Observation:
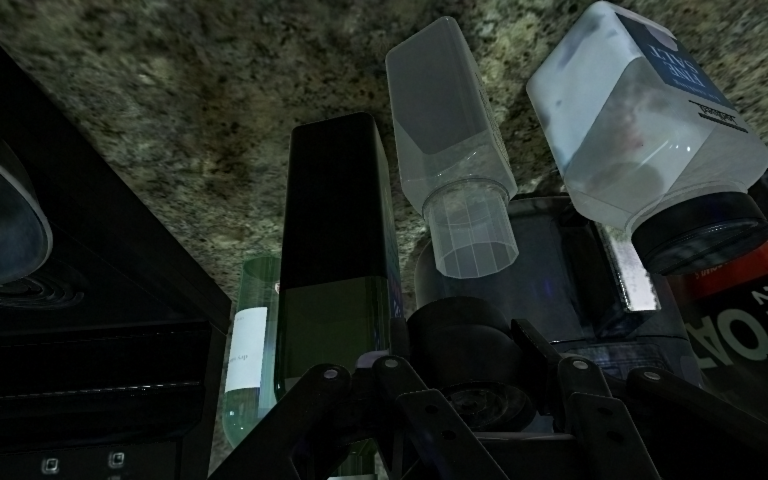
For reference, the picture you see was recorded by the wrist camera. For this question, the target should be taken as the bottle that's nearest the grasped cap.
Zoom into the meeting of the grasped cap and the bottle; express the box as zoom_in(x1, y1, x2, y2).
zoom_in(310, 130, 620, 440)
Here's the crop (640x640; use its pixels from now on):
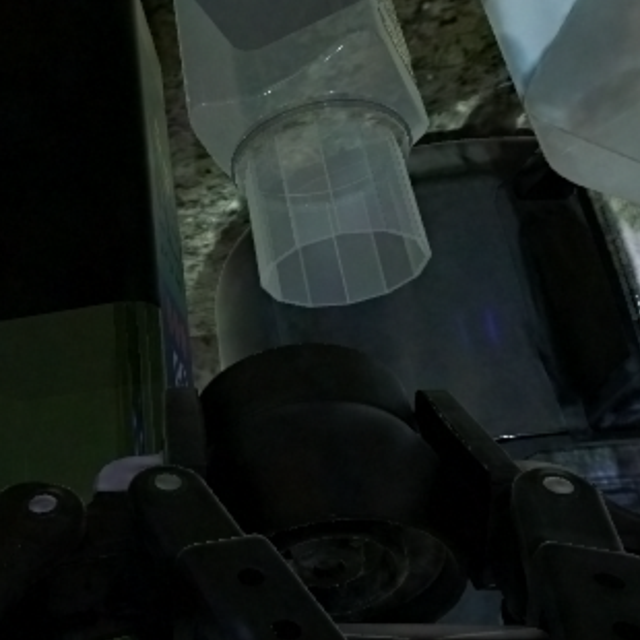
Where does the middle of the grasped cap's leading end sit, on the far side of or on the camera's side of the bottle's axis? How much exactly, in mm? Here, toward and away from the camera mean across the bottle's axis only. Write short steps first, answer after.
Leading end at (297, 420), bottle at (345, 271)
Gap along the axis ≈ 36.9 mm
Pushed straight on, it lands at (271, 270)
Its miss has a component of 14.1 px towards the camera
Scale that way ≈ 1.8 px/mm
Offset = 14.1 / 1.8 = 7.8 mm
Final answer: camera's side, 7.8 mm
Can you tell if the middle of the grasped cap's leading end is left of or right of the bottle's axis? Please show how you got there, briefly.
Leading end at (297, 420), bottle at (345, 271)
Gap along the axis ≈ 36.9 mm
Pushed straight on, it lands at (271, 270)
Its miss has a component of 71.6 px left
Scale that way ≈ 4.16 px/mm
Offset = 71.6 / 4.16 = 17.2 mm
Final answer: left
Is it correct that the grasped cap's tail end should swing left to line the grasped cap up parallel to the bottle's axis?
yes
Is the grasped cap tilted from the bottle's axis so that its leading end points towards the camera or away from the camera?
away
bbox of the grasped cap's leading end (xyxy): [190, 341, 406, 486]
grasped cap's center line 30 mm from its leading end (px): (324, 546)
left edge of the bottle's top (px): (262, 286)
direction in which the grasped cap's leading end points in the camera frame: [-0.01, -0.59, 0.81]
